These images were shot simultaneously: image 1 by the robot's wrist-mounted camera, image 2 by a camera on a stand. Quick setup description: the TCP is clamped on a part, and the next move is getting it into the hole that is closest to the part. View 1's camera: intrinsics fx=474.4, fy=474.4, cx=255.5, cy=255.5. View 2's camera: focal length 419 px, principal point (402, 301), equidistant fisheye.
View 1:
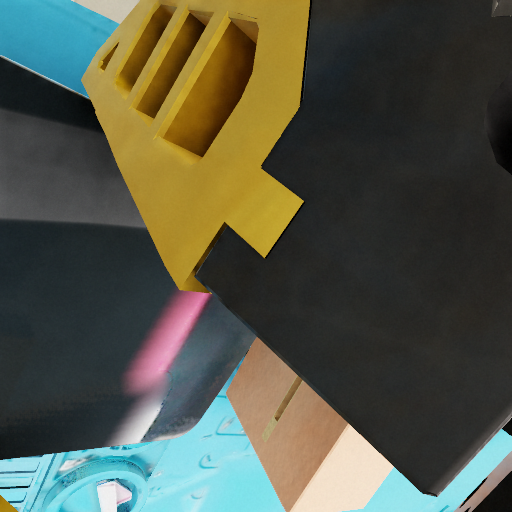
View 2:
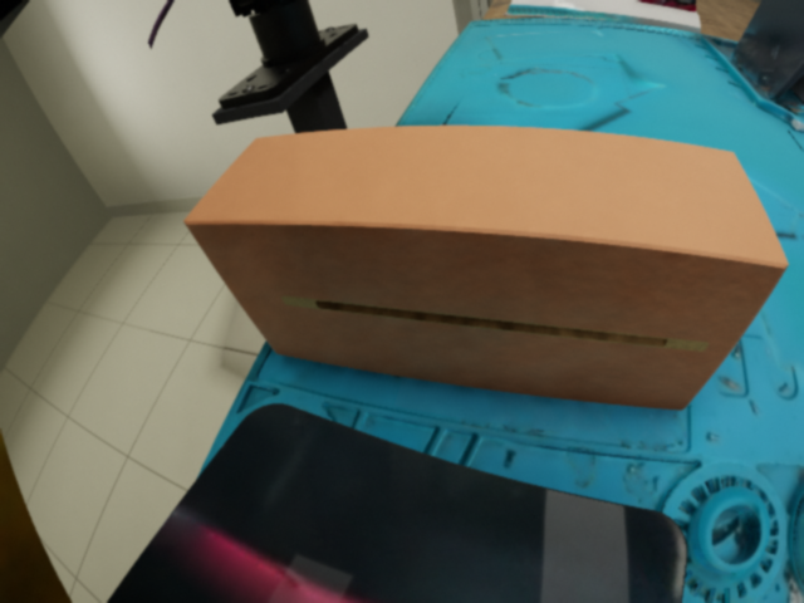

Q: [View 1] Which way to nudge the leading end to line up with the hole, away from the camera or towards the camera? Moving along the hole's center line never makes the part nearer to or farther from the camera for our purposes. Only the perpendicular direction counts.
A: away
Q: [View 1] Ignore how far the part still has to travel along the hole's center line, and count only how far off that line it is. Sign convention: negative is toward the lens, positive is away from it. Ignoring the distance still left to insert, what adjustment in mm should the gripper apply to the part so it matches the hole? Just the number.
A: 4.8
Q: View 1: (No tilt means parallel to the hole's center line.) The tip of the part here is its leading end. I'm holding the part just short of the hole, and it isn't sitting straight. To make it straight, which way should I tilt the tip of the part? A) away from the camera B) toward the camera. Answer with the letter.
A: B
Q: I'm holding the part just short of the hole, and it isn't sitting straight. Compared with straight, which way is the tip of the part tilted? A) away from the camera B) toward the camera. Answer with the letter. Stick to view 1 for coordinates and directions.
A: A
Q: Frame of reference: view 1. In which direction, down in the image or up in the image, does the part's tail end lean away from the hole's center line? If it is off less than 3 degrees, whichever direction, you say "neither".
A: neither
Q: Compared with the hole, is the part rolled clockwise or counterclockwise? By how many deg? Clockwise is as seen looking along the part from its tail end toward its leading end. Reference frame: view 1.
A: clockwise, 0.9 degrees
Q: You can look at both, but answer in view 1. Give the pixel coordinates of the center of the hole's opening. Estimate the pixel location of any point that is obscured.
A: (329, 329)
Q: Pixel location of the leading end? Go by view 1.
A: (256, 334)
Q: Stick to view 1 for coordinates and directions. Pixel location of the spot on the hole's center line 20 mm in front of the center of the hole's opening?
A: (283, 322)
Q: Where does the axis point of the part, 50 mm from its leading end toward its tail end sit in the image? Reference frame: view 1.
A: (105, 318)
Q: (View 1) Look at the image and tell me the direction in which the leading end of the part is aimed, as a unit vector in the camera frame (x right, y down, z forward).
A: [0.64, 0.19, 0.74]
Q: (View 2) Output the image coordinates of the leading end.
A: (457, 463)
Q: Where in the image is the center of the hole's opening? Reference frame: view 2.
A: (483, 323)
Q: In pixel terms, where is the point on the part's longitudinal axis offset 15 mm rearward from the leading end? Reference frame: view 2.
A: (423, 544)
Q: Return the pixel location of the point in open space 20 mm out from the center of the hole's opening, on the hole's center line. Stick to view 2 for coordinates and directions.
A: (465, 407)
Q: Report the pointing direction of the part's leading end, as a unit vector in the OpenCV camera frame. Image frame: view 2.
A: [0.40, -0.61, 0.69]
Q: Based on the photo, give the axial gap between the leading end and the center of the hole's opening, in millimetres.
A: 33.3 mm
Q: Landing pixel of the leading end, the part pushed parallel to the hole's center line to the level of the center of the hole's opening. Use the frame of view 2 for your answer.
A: (491, 304)
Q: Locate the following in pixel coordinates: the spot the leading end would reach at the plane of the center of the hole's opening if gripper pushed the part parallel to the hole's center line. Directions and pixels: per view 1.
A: (337, 346)
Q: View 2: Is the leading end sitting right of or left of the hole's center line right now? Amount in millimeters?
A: right, 0.9 mm
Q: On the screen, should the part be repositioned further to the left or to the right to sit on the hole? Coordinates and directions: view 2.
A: It should be repositioned further to the left.
